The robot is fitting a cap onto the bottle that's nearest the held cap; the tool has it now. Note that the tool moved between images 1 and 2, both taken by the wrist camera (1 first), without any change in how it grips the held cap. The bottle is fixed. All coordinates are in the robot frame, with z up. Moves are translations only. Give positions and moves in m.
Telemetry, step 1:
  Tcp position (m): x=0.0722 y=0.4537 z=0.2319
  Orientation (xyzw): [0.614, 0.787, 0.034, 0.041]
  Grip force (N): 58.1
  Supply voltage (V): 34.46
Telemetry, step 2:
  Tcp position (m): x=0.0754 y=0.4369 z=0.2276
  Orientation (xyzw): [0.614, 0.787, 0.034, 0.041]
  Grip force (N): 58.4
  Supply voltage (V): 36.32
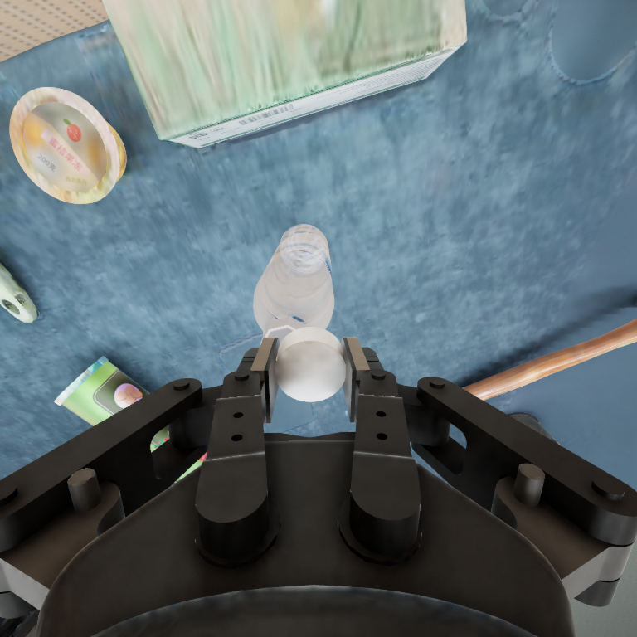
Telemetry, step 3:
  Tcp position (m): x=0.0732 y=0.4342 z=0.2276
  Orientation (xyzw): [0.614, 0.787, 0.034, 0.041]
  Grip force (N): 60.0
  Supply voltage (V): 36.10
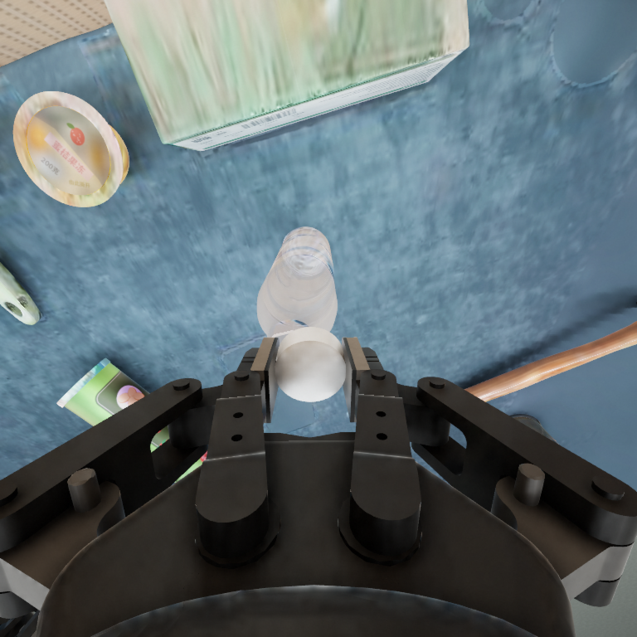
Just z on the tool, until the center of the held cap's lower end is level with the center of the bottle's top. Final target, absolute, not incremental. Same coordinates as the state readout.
x=0.0732 y=0.4342 z=0.2135
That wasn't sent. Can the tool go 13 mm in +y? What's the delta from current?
x=0.0000 y=0.0130 z=0.0000
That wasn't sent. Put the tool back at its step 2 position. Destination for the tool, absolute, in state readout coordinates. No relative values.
x=0.0754 y=0.4369 z=0.2276
